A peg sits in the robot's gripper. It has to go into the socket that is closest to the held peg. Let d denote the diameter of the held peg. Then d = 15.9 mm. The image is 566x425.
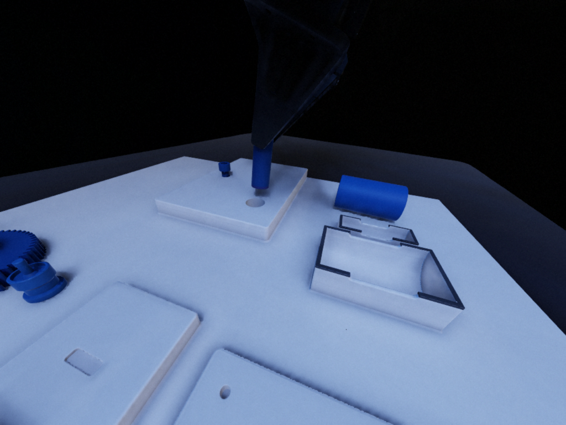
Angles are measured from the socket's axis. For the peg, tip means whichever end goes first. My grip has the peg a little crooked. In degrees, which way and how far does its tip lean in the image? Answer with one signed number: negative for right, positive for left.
5°
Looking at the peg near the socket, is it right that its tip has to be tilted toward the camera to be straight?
No
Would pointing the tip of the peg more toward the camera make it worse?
Yes
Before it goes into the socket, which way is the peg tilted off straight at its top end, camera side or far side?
Far side
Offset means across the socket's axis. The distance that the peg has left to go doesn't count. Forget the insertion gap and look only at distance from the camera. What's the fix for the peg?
Move it toward the camera.
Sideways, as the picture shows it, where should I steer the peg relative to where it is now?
Further left
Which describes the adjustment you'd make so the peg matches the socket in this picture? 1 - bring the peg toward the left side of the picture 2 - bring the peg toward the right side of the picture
1
